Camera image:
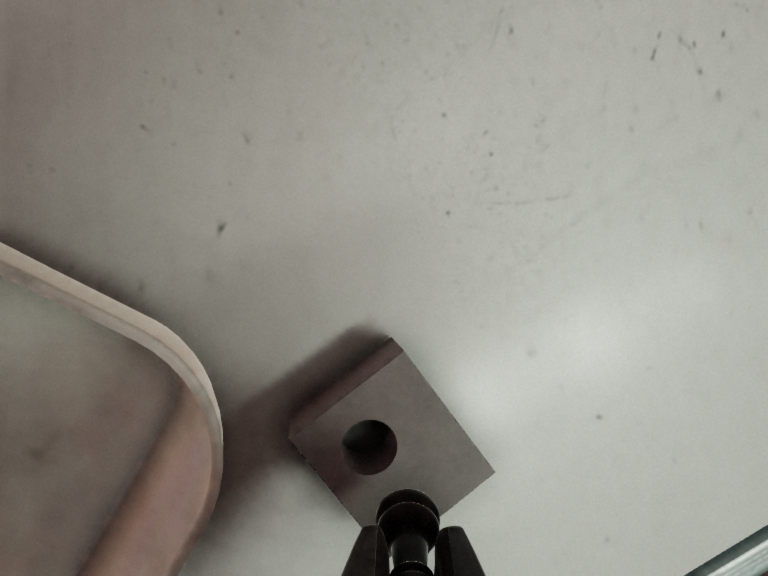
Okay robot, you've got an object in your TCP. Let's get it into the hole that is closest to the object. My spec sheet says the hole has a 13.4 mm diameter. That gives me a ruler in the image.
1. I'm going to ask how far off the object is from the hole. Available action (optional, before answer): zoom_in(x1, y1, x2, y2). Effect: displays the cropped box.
zoom_in(270, 346, 500, 576)
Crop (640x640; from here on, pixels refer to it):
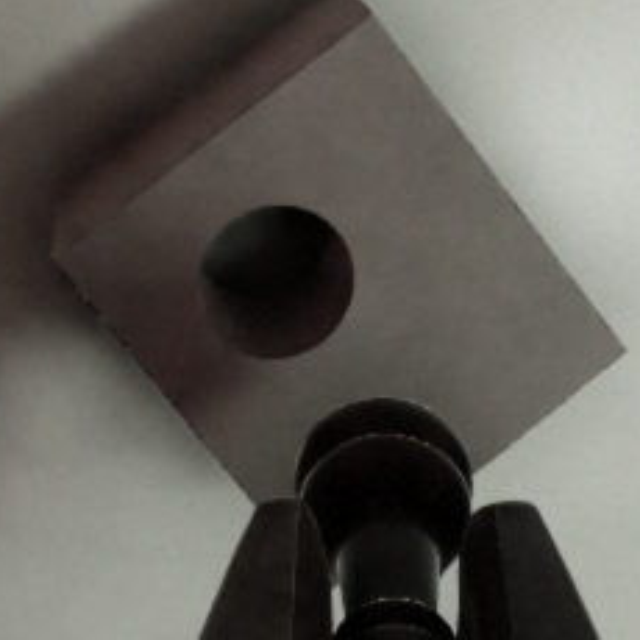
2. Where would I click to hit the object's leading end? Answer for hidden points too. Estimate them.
[382, 469]
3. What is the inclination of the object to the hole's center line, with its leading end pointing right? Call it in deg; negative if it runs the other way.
11
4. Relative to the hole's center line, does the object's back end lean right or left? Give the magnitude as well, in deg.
11° left
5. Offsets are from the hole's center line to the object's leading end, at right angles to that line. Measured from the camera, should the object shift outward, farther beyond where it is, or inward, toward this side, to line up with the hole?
Inward
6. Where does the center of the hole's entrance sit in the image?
[276, 282]
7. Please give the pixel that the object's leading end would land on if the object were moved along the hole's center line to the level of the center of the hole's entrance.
[340, 356]
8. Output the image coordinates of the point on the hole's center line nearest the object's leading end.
[306, 383]
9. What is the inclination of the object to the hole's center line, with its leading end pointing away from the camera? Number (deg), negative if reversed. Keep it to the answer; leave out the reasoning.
-8
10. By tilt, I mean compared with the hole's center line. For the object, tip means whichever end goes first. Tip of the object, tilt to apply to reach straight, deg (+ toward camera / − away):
-8°
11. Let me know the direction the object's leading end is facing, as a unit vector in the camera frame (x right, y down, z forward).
[0.00, -0.26, 0.97]
